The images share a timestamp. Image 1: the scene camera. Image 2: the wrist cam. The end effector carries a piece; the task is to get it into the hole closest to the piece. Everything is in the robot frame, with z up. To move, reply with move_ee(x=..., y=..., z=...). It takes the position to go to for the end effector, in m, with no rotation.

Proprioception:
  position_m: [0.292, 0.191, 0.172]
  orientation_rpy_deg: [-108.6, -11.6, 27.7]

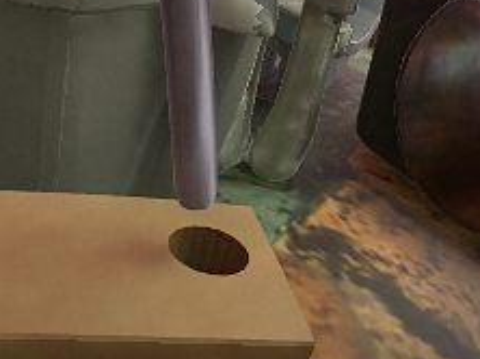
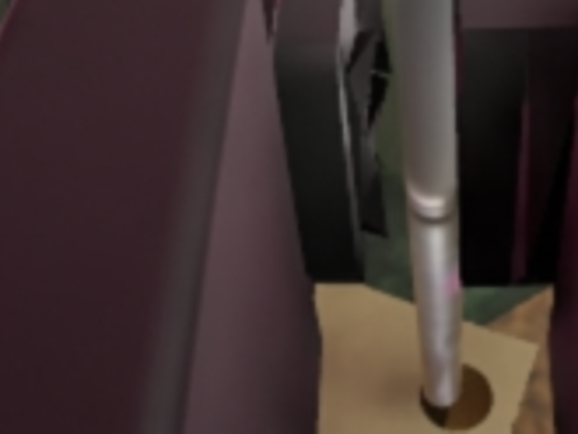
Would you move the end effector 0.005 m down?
move_ee(x=0.292, y=0.191, z=0.167)

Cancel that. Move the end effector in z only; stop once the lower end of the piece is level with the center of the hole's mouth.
move_ee(x=0.292, y=0.191, z=0.164)

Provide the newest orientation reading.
[-108.6, -11.6, 27.7]
